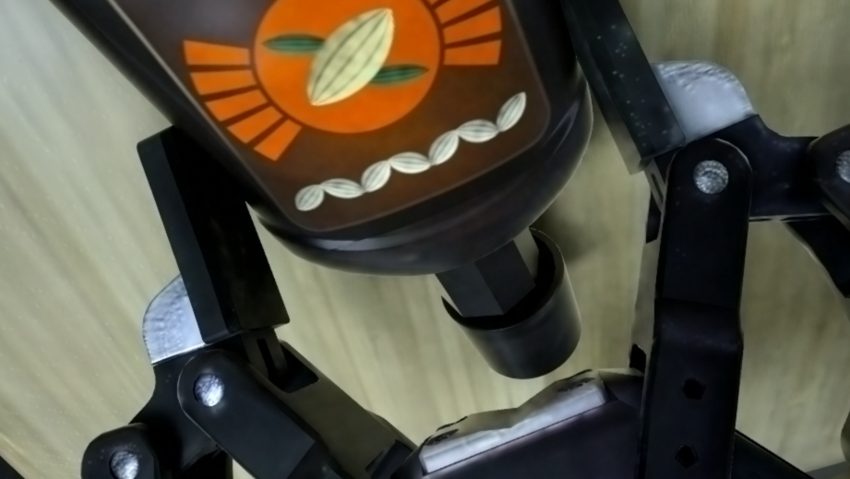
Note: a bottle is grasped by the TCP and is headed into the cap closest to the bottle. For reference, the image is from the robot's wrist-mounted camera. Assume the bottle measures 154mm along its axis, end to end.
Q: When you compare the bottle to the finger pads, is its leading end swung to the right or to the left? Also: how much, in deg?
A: Right, 1°

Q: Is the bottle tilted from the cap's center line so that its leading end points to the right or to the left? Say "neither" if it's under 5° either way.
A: neither

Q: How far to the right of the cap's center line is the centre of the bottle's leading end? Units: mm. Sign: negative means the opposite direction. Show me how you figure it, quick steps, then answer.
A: Leading end at (488, 272), cap at (500, 275)
Gap along the axis ≈ 3.2 mm
Pushed straight in, it lands at (493, 280)
Its miss has a component of 8.6 px to the left
Scale that way ≈ 4.1 px/mm
Offset = 8.6 / 4.1 = 2.1 mm
Answer: -2.1

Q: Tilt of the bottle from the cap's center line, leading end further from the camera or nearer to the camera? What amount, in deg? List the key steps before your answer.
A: If it were straight, the bottle would be seen about 42° from end-on
It's seen about 39° from end-on
Its rear end leans 42 - 39 = 3° nearer to the camera, so its leading end points further from the camera
Answer: Further, 3°
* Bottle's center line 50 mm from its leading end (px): (407, 130)
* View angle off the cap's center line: 41°
